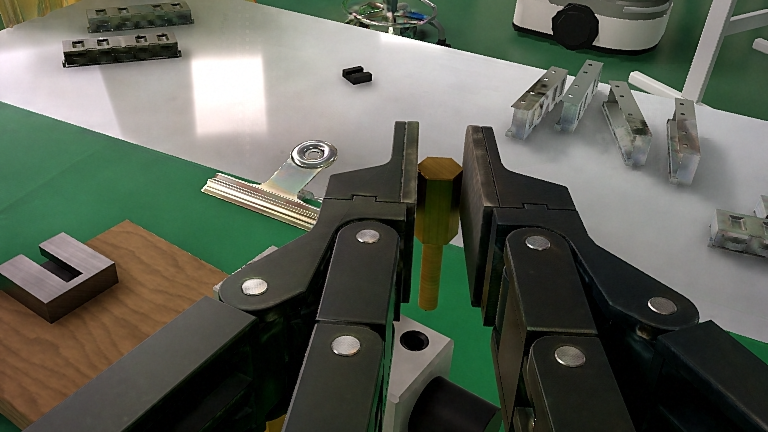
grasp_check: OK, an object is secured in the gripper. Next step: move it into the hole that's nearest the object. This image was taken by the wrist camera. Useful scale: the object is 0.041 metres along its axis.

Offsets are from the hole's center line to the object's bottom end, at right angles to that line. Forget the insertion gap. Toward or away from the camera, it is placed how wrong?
Too much toward the camera
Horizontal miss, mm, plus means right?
2 mm
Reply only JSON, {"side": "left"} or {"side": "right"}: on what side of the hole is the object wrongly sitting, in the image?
{"side": "right"}
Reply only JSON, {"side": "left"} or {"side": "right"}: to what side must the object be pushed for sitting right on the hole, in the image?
{"side": "left"}
